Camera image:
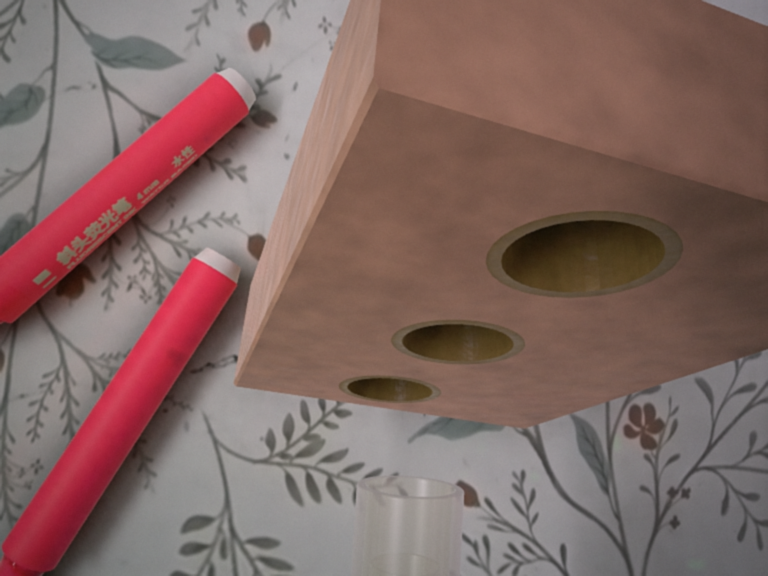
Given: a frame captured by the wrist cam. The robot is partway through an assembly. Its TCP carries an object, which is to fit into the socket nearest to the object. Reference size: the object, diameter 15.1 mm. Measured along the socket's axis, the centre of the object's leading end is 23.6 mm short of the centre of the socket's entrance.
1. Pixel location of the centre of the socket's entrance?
(457,344)

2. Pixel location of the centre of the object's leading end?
(410,486)

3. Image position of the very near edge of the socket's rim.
(459,324)

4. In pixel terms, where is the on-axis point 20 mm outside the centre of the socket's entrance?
(454,469)

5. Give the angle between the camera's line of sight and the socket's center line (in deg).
71°

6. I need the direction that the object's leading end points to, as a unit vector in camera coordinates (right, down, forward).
[0.06, -0.99, 0.11]

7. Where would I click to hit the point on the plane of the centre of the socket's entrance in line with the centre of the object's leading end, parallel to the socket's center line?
(417,330)

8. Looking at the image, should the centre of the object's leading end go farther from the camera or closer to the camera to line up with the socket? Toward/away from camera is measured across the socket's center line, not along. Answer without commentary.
farther

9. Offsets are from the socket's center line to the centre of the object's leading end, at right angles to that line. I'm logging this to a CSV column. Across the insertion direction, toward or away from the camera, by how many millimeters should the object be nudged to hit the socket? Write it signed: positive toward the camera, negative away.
-5.9

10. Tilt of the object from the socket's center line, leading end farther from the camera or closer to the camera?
closer

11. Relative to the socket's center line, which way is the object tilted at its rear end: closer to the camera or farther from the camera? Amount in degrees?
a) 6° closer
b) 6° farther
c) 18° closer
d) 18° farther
d
